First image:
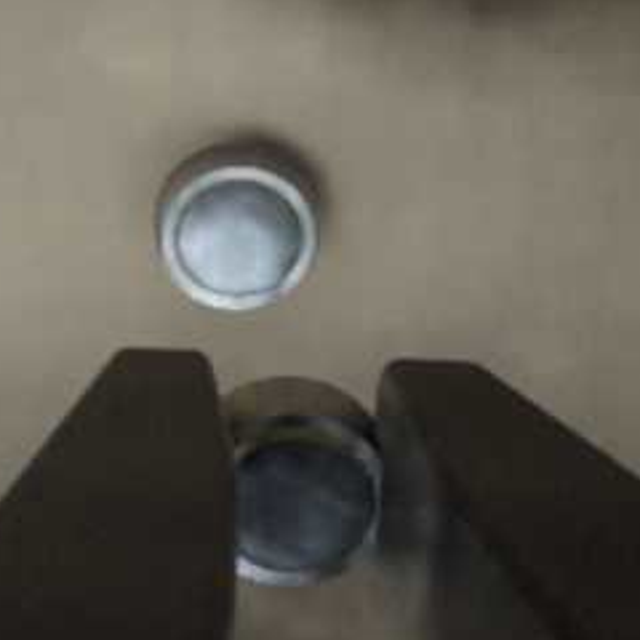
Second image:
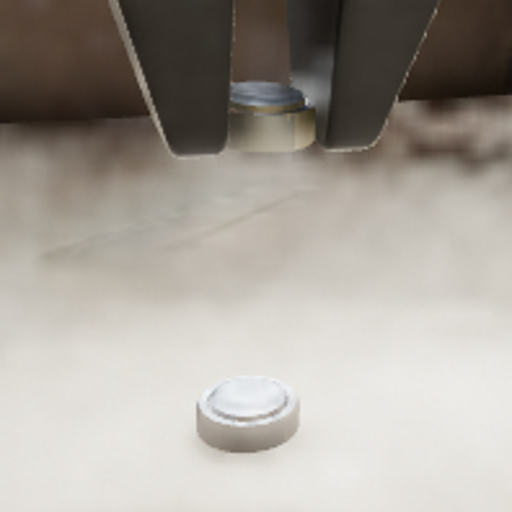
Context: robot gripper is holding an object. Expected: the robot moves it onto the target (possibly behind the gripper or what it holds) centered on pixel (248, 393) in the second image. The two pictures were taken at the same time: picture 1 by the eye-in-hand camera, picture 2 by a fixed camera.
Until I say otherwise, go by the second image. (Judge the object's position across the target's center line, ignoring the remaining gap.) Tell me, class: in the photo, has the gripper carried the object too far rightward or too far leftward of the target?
It has carried it too far rightward.
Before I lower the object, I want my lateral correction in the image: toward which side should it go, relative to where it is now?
The left.
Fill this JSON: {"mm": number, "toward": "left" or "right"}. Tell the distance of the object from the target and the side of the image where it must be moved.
{"mm": 0.9, "toward": "left"}
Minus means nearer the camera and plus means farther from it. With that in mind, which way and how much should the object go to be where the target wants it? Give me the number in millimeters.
+1.6 mm
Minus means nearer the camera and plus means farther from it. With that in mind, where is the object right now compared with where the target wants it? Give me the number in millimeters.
-1.6 mm
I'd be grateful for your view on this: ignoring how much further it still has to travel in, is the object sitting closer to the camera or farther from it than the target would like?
closer
